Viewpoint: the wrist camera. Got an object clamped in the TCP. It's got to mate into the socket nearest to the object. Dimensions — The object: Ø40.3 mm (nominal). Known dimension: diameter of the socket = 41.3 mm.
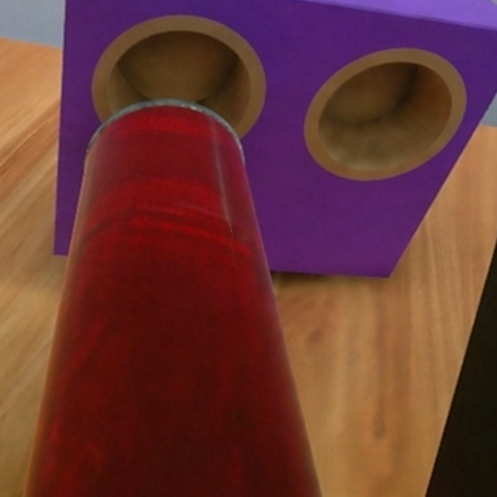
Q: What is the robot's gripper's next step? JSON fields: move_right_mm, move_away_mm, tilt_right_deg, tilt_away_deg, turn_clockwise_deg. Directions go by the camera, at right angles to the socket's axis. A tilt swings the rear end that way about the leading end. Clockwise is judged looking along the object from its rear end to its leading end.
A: {"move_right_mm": 4.5, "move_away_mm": -5.8, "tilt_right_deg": -1, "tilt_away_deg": 4, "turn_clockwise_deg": 0}

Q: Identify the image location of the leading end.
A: [165, 166]

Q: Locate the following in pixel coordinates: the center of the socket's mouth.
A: [179, 94]

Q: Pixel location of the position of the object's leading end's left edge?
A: [85, 170]

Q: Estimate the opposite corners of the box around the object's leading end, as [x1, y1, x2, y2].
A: [85, 98, 243, 225]

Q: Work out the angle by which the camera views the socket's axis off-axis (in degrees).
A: 33

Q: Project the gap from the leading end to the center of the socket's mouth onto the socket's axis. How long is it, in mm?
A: 24.5 mm

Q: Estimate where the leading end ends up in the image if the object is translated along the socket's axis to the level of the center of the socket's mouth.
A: [165, 111]
